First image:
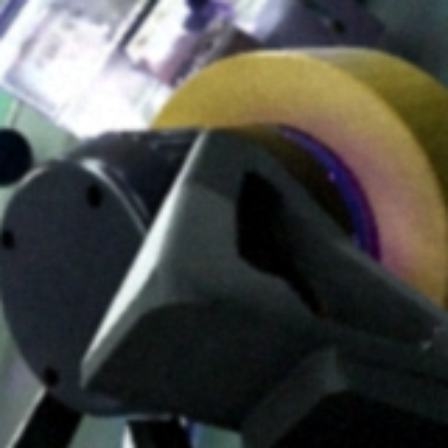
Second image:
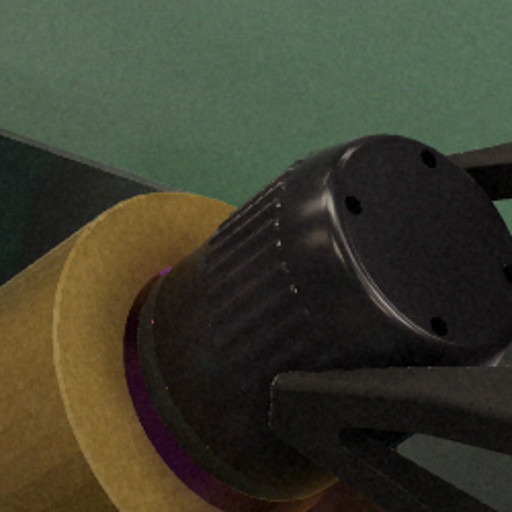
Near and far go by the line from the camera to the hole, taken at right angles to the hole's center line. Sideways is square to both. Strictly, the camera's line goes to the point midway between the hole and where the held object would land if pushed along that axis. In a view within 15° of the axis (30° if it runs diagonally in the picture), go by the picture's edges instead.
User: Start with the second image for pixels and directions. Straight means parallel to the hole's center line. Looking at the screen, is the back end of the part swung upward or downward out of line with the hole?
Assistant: upward

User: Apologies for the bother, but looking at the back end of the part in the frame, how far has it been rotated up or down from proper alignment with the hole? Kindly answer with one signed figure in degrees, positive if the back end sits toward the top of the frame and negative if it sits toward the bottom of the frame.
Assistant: +3°

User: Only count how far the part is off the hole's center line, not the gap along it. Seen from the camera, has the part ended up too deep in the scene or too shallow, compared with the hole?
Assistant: Too deep
